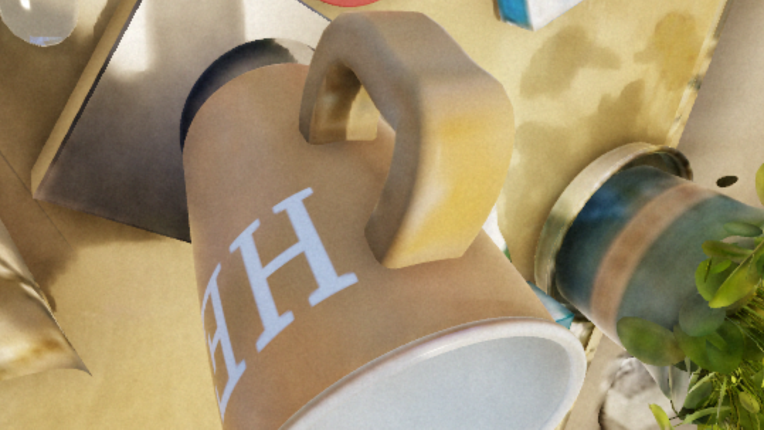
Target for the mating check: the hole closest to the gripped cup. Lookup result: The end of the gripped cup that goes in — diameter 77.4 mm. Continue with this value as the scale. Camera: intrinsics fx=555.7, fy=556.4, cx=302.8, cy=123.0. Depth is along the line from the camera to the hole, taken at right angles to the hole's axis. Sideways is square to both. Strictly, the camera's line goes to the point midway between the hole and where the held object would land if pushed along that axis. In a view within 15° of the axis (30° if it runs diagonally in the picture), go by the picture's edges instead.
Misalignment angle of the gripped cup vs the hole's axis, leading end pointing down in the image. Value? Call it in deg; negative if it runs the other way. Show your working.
Leading end at (274, 141)
50 mm back along its center line: (315, 226)
If it were straight, that would be at (331, 199)
The difference has a component of 30.6 px down in the image
At about 2.95 px/mm, that's 30.6 / 2.95 = 10.4 mm
Its tail end leans asin(10.4 / 50) = 12° that way, so its leading end points up in the image
Answer: -12

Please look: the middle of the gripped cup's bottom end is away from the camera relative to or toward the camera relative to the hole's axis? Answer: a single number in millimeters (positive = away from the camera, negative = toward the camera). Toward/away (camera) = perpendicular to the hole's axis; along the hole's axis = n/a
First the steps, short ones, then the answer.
Leading end at (274, 141), hole at (267, 124)
Gap along the axis ≈ 17.9 mm
Pushed straight in, it lands at (258, 125)
Its miss has a component of 5.3 px toward the camera
Scale that way ≈ 1.94 px/mm
Offset = 5.3 / 1.94 = 2.7 mm
Answer: -2.7

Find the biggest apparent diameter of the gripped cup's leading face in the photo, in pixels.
181 px

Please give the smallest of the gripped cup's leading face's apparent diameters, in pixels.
139 px

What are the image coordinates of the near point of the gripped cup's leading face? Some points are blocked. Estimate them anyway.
(217, 87)

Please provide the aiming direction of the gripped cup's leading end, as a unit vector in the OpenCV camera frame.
[-0.32, -0.55, 0.77]

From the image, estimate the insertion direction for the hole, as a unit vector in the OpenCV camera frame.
[-0.43, -0.36, 0.83]
